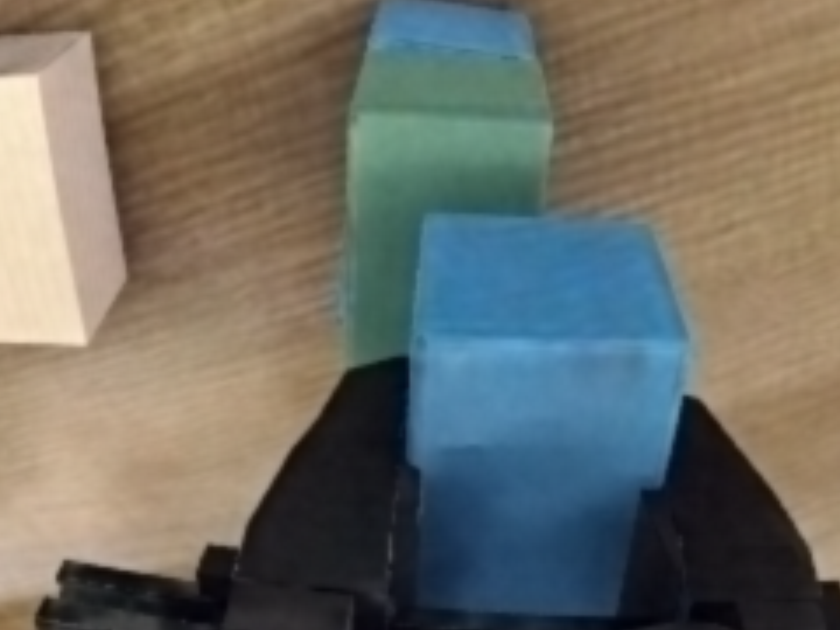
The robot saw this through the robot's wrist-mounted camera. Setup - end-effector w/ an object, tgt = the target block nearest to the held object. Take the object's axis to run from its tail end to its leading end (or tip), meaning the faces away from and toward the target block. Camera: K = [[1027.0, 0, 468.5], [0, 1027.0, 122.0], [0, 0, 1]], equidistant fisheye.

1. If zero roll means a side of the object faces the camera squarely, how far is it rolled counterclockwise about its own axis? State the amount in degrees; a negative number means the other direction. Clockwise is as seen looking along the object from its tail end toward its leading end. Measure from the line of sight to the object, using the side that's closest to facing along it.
-6
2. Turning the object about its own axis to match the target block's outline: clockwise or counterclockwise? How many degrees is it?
0°
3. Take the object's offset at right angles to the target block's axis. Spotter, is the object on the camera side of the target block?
No
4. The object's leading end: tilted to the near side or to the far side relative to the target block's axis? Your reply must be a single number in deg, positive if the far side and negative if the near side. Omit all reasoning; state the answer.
0
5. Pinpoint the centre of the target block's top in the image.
(439, 299)
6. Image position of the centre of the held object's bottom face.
(518, 408)
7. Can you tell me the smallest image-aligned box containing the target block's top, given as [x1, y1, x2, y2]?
[341, 107, 556, 456]
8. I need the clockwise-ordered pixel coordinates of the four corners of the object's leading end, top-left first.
(425, 205), (653, 221), (591, 564), (407, 554)
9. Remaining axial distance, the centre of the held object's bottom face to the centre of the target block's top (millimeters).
21.5 mm
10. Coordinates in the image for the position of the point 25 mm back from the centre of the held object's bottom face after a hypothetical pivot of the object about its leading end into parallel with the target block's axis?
(521, 531)
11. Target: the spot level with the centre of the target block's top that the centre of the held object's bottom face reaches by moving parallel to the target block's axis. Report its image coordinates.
(515, 327)
